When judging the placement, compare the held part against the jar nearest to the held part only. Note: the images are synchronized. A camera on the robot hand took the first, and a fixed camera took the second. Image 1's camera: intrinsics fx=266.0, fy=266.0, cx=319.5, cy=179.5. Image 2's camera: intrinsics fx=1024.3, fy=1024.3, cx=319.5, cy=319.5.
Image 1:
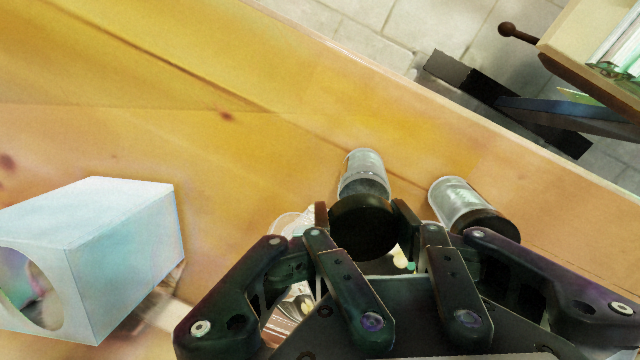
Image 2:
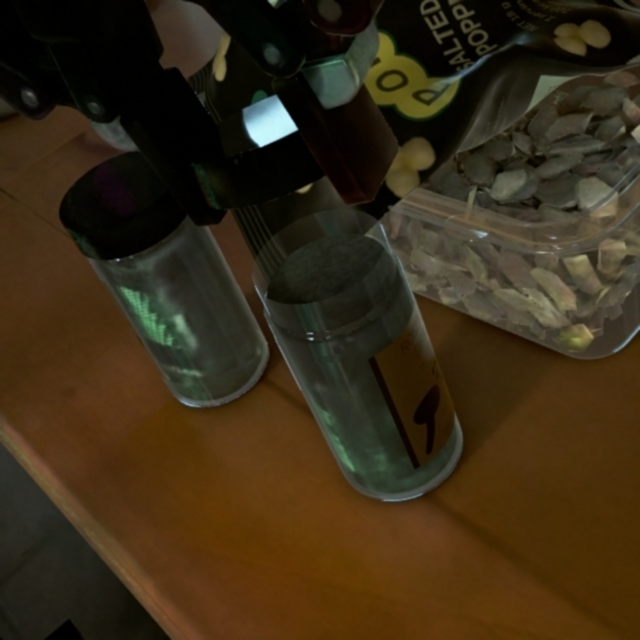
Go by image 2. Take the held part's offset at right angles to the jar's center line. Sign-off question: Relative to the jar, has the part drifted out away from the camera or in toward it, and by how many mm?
In toward the camera, 3.4 mm
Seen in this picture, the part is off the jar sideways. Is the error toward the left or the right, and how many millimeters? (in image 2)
Toward the right, 1.4 mm
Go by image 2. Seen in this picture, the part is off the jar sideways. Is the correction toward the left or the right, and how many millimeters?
Toward the left, 1.4 mm
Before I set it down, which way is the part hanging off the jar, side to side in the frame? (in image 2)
Right
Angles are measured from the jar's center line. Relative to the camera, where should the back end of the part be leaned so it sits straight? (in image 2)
Toward the camera
